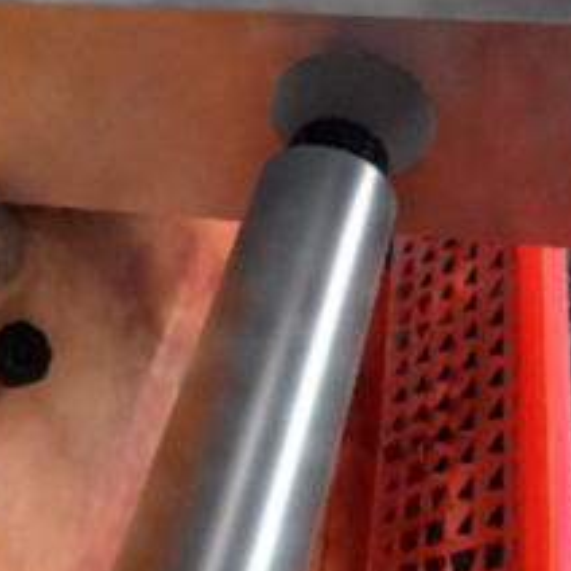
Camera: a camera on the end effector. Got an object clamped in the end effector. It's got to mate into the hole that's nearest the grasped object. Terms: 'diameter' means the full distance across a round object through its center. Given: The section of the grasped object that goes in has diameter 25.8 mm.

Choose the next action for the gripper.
Tilt the object's back end 4° right and 4° closer to the camera, pivoting on its leading end. Shift the object 5 mm closer to the camera. Then slide it straight in.
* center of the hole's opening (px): x=351, y=120
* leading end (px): x=341, y=149
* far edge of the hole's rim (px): x=338, y=177
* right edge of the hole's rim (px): x=433, y=138
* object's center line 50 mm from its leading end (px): x=270, y=380
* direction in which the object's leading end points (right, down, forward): [0.24, -0.81, 0.53]
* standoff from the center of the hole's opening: 3 mm
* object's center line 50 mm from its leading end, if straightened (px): x=291, y=374
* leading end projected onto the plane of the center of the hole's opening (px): x=343, y=139
